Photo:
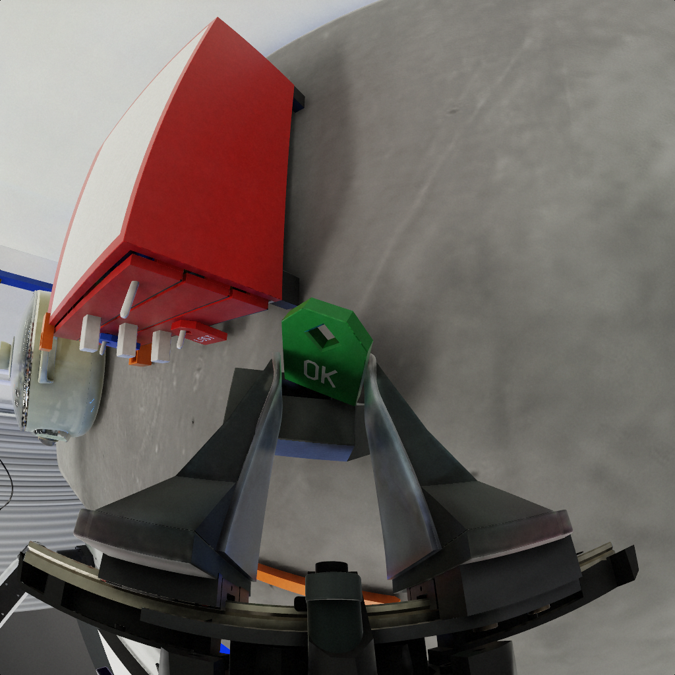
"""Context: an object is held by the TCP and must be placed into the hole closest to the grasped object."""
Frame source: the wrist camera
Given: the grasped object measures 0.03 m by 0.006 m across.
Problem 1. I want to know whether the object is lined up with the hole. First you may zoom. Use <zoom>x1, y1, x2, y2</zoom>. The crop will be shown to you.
<zoom>220, 260, 420, 460</zoom>
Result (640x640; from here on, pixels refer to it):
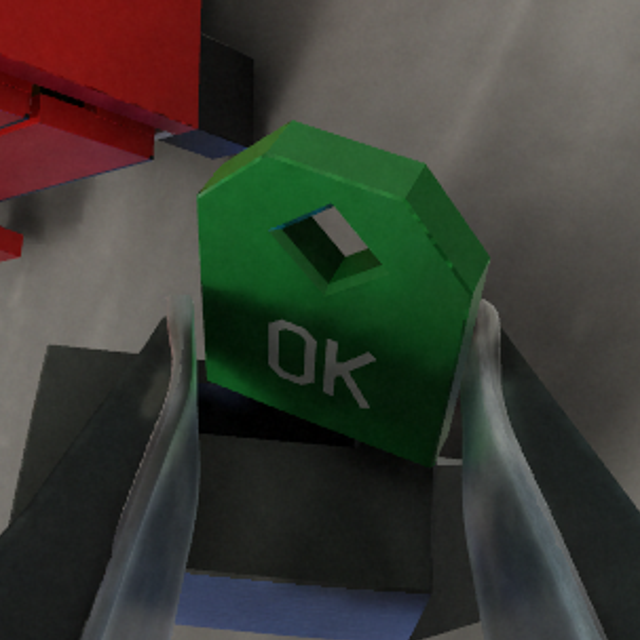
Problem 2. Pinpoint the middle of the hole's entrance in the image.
(239,411)
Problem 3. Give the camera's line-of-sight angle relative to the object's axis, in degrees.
35.9 degrees
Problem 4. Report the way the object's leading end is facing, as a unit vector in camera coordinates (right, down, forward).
[-0.08, 0.70, 0.71]
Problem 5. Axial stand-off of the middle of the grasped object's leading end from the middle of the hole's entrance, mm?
5.3 mm
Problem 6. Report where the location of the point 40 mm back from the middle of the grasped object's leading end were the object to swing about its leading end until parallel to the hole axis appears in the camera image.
(342,220)
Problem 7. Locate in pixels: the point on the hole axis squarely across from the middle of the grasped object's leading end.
(238,393)
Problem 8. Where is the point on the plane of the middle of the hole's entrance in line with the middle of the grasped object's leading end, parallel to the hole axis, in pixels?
(324,424)
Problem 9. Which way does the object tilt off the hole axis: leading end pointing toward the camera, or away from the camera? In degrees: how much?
Toward, 11.1 degrees
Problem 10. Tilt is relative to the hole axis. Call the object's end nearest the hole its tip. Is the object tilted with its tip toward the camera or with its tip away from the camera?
It's tilted 11.1° with its tip toward the camera.
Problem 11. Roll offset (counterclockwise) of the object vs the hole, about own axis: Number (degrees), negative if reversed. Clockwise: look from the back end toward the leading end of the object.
-20.1
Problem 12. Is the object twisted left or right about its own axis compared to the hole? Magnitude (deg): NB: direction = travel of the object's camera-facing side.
Left, 20.1 degrees
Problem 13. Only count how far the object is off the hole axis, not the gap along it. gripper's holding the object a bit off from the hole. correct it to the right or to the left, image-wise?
to the left
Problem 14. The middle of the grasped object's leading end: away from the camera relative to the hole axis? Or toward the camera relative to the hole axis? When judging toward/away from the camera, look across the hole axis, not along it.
Toward
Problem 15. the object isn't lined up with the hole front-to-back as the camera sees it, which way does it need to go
back, away from the camera
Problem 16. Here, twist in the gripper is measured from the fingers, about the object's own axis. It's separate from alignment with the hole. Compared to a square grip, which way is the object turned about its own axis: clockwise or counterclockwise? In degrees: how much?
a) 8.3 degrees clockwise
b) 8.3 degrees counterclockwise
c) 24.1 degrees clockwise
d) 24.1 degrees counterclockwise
c
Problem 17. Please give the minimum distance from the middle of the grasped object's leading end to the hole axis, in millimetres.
10.8 mm
